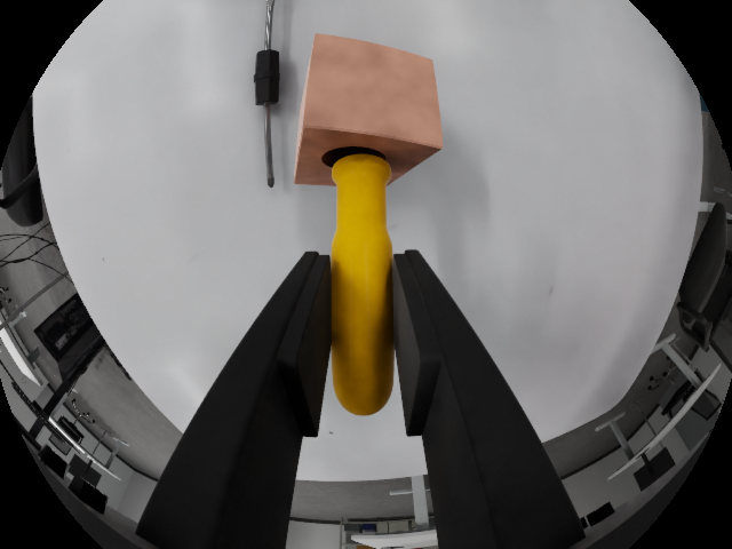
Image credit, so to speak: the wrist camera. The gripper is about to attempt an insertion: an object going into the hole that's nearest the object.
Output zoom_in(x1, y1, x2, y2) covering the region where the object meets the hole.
zoom_in(190, 60, 510, 380)
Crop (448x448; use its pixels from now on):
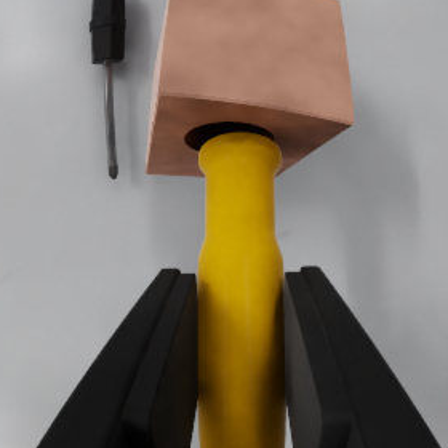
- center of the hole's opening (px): [229, 140]
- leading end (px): [240, 151]
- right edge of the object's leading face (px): [281, 152]
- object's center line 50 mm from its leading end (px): [241, 374]
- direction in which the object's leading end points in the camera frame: [-0.01, -0.99, 0.13]
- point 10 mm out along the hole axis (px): [228, 182]
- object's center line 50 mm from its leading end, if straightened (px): [238, 368]
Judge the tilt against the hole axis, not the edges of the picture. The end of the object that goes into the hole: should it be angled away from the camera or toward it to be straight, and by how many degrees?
Toward the camera, 10°
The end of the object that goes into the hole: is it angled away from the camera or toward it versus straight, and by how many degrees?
Away from the camera, 10°
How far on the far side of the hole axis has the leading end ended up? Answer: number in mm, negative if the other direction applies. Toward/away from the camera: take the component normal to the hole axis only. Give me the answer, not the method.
3.3
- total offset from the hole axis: 4.1 mm
